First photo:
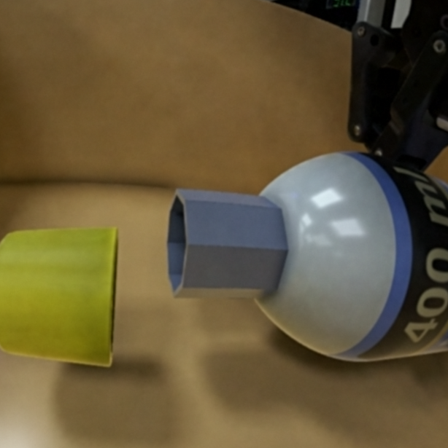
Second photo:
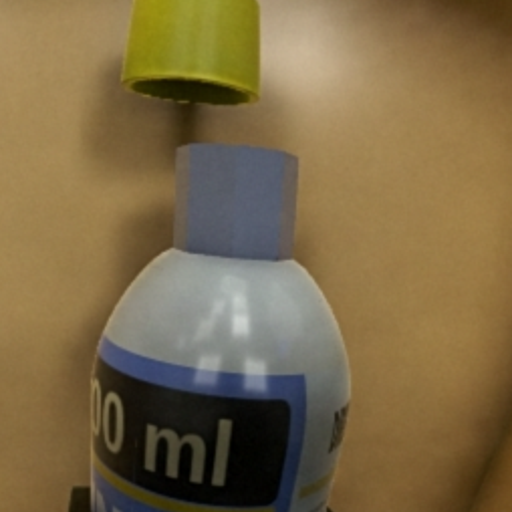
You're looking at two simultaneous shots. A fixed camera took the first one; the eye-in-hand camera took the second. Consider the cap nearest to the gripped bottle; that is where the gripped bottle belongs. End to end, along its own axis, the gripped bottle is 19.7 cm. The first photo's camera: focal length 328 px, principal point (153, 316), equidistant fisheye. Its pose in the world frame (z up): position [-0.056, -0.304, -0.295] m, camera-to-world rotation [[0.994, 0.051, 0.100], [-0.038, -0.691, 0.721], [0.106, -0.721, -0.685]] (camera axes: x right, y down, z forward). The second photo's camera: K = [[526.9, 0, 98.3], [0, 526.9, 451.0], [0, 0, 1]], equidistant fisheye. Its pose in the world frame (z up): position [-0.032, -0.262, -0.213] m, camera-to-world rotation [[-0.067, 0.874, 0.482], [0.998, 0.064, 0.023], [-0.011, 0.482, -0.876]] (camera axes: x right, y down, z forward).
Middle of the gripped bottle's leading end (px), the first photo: (175, 243)
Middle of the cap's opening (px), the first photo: (114, 296)
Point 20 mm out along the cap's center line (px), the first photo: (194, 301)
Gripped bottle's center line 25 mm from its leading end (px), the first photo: (264, 247)
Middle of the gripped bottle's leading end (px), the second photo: (237, 151)
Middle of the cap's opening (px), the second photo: (190, 92)
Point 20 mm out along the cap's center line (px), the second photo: (183, 168)
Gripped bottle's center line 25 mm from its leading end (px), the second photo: (232, 255)
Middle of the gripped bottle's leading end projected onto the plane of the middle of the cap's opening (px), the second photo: (243, 92)
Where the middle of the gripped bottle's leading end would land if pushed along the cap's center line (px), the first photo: (117, 239)
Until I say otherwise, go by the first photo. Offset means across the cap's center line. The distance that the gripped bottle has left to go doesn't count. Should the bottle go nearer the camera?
Yes
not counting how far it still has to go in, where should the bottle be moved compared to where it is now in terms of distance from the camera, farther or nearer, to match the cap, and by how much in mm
nearer, 3.0 mm
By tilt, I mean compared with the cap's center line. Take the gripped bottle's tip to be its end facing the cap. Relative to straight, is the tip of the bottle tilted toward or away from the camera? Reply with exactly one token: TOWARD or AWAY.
TOWARD
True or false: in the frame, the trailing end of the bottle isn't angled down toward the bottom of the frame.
True
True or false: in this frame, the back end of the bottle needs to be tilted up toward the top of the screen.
False
